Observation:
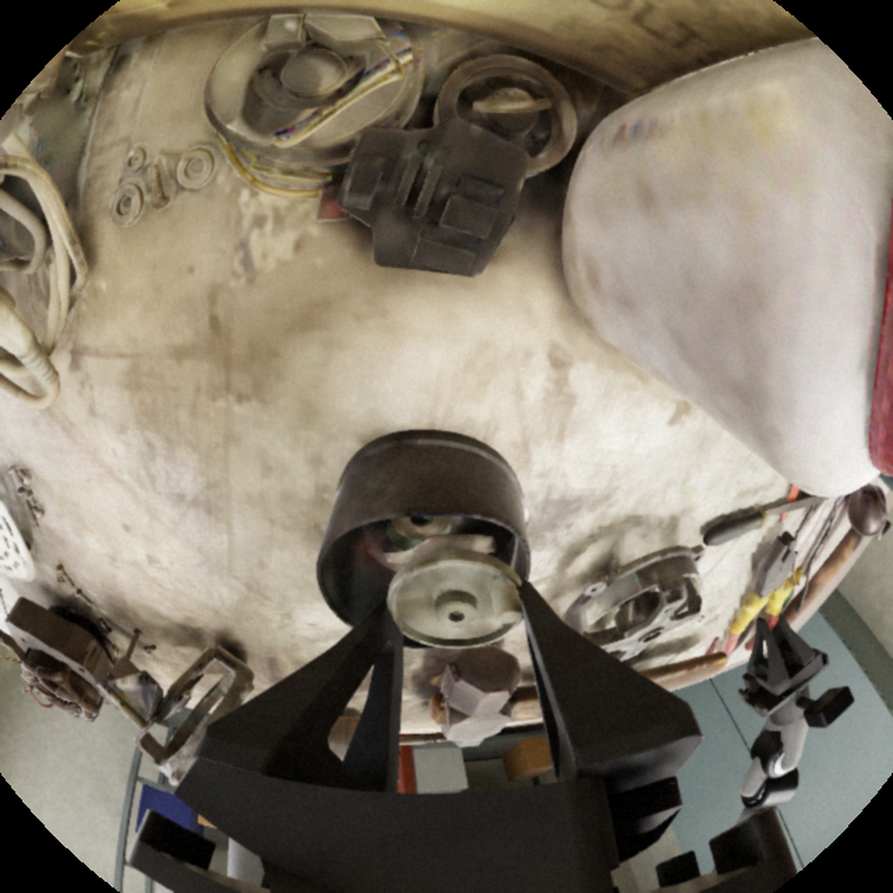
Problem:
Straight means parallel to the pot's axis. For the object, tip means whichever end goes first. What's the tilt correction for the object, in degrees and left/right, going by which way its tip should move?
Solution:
10° left
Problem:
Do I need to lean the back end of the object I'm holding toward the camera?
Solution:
No.
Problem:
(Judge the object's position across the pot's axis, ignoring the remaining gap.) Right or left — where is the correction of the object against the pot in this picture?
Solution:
Left
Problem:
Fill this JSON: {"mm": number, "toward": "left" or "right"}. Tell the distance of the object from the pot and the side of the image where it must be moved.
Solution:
{"mm": 10, "toward": "left"}
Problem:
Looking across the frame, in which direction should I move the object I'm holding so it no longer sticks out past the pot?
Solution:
To the left.
